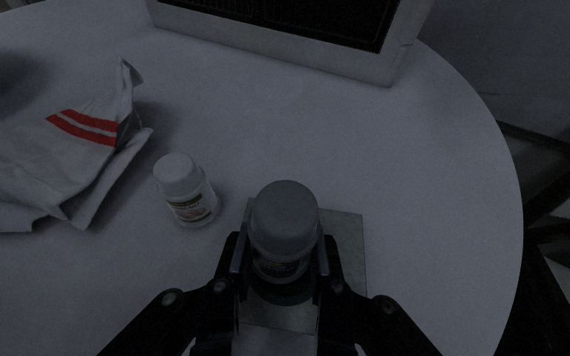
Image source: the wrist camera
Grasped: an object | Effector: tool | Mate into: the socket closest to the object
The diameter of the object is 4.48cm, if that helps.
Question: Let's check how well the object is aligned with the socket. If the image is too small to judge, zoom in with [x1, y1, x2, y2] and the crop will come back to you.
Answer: [210, 160, 350, 300]
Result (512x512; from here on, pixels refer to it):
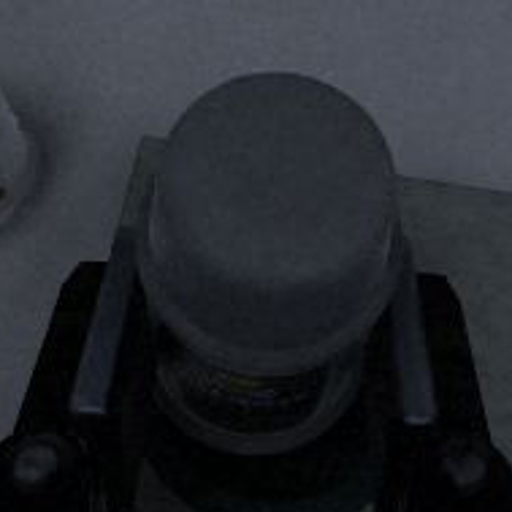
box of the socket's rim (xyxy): [152, 241, 400, 501]

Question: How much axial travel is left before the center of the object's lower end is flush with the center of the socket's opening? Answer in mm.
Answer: Can't tell exactly from nearly end-on: probably 0 to 13 mm. A side view would settle it.

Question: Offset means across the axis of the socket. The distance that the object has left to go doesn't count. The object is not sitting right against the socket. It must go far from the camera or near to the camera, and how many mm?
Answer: Near to the camera, by 4 mm.

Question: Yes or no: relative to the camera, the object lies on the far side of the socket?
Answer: Yes
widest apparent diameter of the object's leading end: 239 px
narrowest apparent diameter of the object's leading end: 232 px
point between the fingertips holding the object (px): (259, 272)
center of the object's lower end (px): (255, 327)

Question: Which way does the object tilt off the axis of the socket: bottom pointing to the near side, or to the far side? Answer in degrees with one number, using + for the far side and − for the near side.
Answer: 1
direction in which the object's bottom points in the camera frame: [-0.06, 0.55, 0.83]
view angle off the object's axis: 16 degrees
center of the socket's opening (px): (277, 360)

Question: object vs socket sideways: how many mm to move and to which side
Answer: 5 mm, right
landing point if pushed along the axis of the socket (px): (254, 335)

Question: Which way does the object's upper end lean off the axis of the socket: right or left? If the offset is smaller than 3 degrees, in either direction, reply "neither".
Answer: neither
